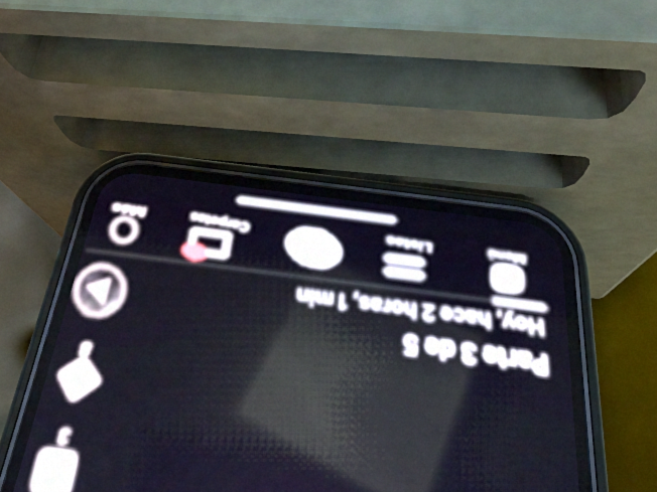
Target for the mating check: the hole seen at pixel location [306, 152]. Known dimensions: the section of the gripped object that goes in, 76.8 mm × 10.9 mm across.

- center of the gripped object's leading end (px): (327, 184)
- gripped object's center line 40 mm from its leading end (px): (297, 457)
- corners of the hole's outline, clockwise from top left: (48, 114), (594, 157), (572, 190), (74, 147)
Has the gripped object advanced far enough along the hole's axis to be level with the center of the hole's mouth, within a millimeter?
yes
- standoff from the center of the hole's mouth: 0.9 mm
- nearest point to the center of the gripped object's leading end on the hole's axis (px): (306, 157)
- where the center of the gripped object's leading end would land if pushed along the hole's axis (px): (328, 179)
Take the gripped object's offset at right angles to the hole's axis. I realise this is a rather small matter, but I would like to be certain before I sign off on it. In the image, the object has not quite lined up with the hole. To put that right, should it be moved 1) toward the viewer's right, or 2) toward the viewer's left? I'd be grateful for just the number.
2
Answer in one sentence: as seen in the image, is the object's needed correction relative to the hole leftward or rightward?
Its needed correction is leftward.
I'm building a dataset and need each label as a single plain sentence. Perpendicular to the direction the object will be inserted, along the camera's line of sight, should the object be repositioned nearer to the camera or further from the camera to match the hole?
It should be repositioned nearer to the camera.
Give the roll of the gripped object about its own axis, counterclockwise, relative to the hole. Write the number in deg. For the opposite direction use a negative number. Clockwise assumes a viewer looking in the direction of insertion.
-5
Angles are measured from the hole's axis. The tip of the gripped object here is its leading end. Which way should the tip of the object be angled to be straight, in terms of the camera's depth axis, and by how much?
Toward the camera, 4°
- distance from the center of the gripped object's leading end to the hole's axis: 10.4 mm
